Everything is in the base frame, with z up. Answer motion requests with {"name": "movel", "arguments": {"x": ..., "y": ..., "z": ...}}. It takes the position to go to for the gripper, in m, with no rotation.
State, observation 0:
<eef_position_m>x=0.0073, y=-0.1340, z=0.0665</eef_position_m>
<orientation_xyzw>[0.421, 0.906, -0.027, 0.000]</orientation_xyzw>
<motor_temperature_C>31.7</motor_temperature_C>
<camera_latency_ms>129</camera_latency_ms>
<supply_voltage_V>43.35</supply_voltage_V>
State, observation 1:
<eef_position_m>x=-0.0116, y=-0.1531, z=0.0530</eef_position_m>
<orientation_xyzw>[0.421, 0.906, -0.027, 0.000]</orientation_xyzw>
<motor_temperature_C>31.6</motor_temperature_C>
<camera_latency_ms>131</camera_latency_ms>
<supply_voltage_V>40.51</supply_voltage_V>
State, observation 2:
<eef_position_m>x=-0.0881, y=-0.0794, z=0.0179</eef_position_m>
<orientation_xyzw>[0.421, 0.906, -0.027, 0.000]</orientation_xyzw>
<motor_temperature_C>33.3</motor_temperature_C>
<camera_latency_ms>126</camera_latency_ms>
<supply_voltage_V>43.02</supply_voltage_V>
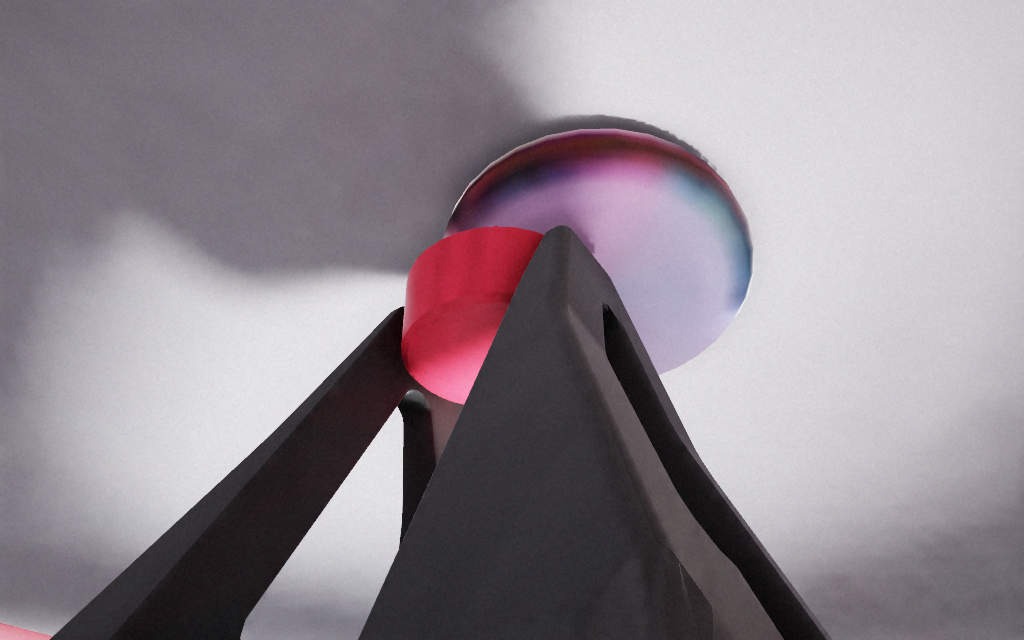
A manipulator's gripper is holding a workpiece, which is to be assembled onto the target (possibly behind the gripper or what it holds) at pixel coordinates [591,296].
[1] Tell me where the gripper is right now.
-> x=-0.0881, y=-0.0794, z=0.0179
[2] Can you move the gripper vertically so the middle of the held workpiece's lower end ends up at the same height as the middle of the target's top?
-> {"name": "movel", "arguments": {"x": -0.0881, "y": -0.0794, "z": 0.0138}}
